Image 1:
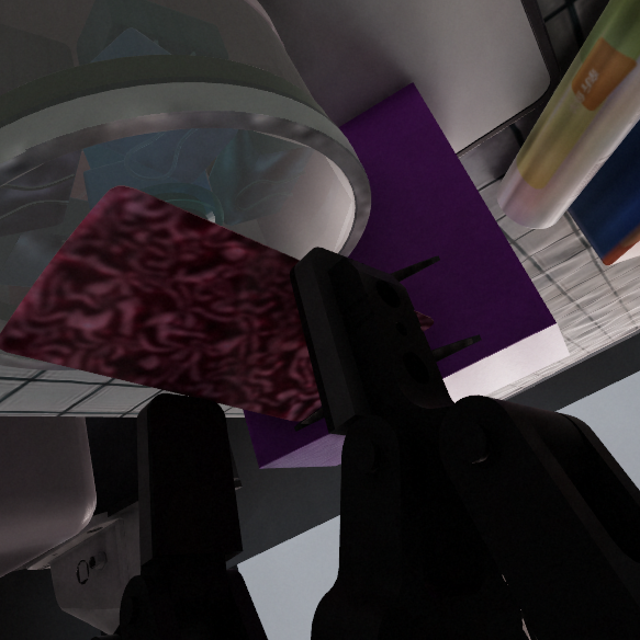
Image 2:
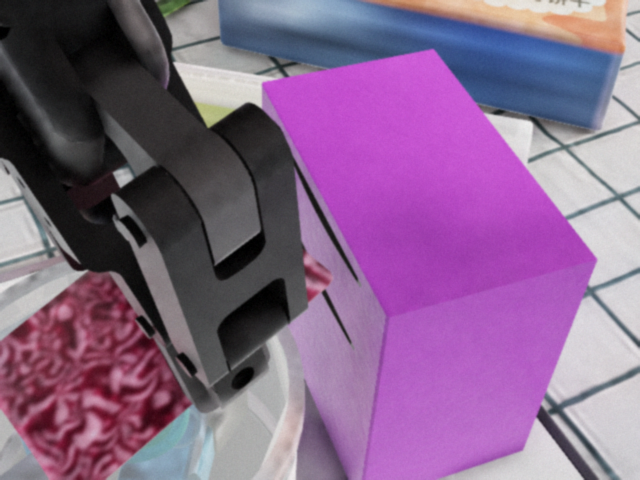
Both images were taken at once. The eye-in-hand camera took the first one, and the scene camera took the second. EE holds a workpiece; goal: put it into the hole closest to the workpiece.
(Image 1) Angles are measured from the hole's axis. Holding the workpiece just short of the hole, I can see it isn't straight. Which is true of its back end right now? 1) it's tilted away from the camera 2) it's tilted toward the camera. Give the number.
1
